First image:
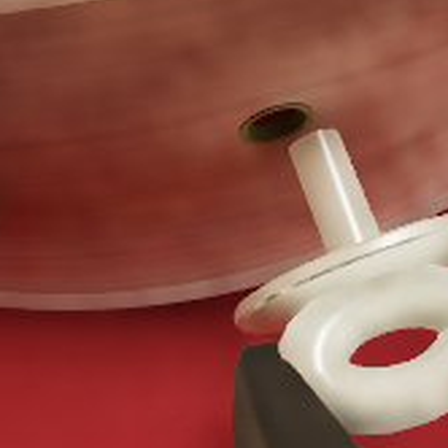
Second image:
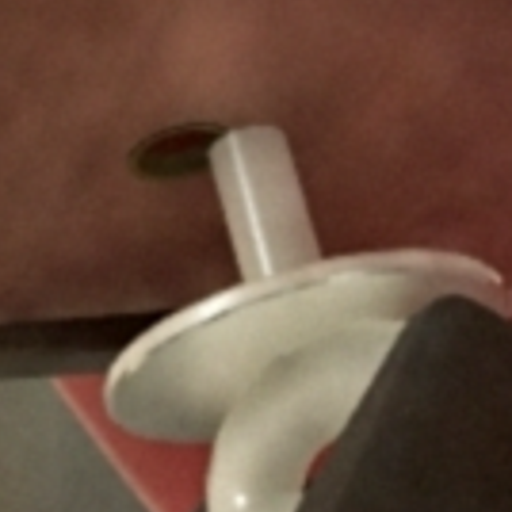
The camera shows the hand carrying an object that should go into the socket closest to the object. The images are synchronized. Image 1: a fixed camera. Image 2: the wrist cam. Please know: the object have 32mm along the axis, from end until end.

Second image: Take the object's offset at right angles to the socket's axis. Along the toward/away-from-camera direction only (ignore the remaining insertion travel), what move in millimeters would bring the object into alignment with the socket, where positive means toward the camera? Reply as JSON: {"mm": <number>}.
{"mm": -1.7}

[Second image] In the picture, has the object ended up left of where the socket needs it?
No

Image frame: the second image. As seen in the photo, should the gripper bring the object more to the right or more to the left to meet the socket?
It should bring it more to the left.
